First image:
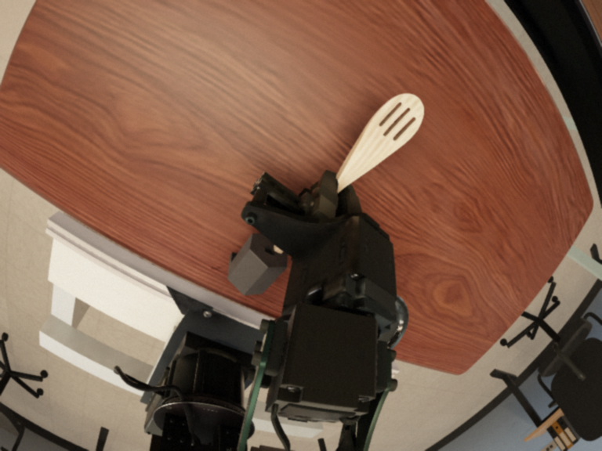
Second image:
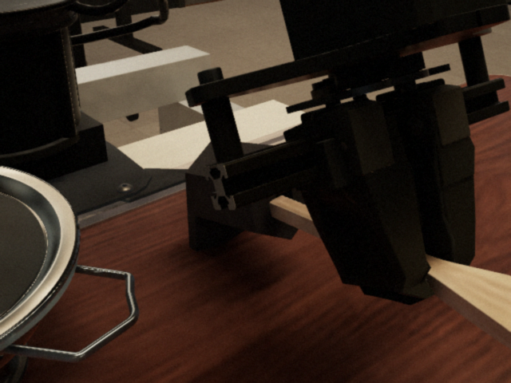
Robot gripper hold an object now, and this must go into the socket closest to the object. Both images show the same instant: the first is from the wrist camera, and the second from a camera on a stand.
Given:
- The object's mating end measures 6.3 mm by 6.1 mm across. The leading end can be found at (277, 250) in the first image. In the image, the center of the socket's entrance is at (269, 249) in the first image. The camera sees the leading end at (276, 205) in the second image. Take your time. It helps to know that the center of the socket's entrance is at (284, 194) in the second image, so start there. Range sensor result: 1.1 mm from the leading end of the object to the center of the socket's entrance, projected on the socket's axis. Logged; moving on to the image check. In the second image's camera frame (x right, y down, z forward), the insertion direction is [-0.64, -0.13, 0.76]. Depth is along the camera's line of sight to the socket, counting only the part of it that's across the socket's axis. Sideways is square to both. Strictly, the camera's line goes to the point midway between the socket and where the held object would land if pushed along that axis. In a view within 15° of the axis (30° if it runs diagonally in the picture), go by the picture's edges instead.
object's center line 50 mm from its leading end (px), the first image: (321, 202)
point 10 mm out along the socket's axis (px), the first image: (276, 241)
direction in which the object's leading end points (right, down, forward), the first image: [-0.63, 0.67, 0.40]
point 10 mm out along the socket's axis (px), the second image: (303, 197)
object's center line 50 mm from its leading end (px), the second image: (384, 250)
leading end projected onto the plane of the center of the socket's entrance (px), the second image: (274, 205)
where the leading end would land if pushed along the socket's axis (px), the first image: (276, 251)
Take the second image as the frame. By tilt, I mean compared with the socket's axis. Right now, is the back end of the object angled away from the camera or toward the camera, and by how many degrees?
Toward the camera, 1.5 degrees
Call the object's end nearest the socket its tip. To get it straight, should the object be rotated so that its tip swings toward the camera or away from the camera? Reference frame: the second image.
Toward the camera
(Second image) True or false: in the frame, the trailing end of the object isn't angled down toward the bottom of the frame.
False
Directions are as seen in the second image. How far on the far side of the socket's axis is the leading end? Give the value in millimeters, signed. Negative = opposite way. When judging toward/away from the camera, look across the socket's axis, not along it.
-3.7
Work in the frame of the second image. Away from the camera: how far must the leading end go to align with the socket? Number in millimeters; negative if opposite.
3.7
